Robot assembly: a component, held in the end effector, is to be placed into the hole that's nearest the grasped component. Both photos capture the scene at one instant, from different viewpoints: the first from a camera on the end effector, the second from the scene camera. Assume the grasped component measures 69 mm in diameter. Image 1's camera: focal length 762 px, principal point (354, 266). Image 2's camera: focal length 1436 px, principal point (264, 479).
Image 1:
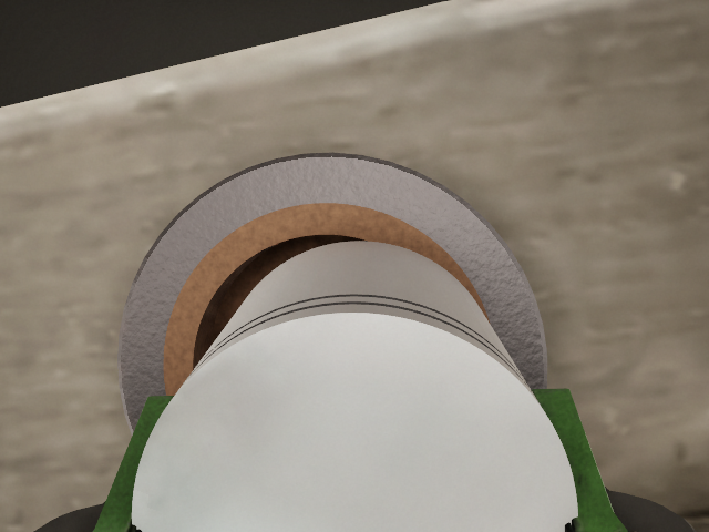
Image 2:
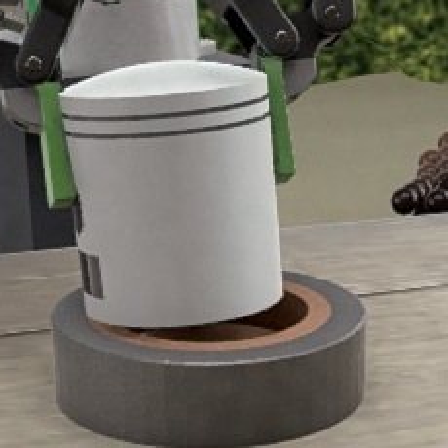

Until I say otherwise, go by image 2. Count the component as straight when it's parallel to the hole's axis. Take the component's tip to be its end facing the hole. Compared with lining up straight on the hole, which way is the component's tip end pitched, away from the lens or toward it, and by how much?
Toward the lens, 4°

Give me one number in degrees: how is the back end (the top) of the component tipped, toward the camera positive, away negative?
-4°

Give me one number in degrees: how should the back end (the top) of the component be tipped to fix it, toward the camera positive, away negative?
+4°

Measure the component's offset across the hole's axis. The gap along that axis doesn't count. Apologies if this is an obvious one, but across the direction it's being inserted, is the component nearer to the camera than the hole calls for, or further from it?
nearer

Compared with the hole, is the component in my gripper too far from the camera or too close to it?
It's too close to the camera.

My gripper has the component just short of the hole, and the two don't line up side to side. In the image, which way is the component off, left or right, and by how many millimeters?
Left, 9 mm

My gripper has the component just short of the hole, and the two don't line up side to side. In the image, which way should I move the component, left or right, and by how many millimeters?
Right, 9 mm

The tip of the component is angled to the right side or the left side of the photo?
It is angled to the right side.

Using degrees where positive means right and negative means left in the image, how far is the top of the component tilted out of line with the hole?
-4°

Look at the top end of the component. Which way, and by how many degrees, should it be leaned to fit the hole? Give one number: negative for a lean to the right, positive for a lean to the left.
-4°
